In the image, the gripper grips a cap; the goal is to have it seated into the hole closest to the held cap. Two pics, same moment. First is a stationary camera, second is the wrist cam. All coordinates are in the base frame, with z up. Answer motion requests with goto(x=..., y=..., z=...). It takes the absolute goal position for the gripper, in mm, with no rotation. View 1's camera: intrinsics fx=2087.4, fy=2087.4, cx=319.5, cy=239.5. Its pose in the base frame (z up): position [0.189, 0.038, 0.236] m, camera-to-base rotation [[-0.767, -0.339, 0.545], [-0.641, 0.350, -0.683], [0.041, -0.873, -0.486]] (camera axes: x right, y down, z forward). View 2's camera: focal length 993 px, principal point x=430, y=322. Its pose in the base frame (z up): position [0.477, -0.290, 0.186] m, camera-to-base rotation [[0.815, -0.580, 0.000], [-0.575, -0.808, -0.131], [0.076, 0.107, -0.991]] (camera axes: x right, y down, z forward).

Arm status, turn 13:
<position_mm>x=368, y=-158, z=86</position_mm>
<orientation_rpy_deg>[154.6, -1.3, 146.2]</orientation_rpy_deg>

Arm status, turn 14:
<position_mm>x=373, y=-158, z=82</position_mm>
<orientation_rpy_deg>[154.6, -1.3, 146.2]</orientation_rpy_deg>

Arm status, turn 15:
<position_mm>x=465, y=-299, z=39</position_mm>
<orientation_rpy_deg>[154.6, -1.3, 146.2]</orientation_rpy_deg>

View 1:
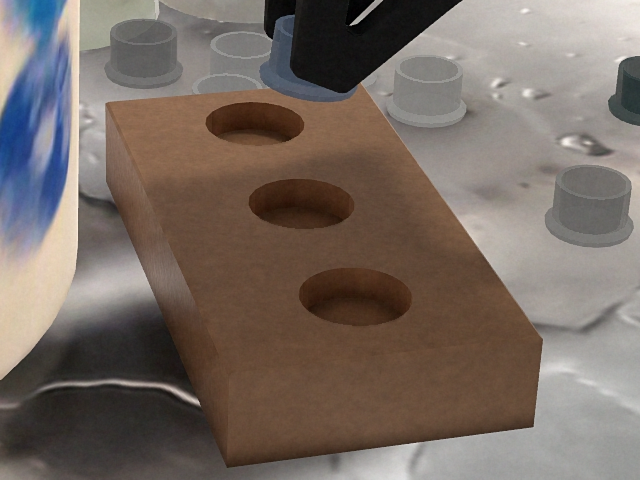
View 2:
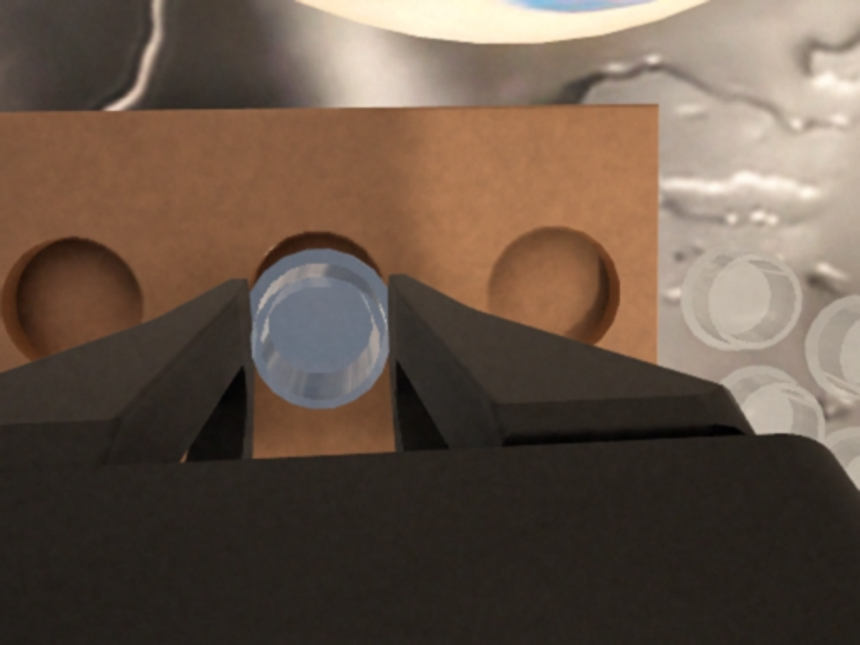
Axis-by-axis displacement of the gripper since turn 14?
x=92, y=-141, z=-43
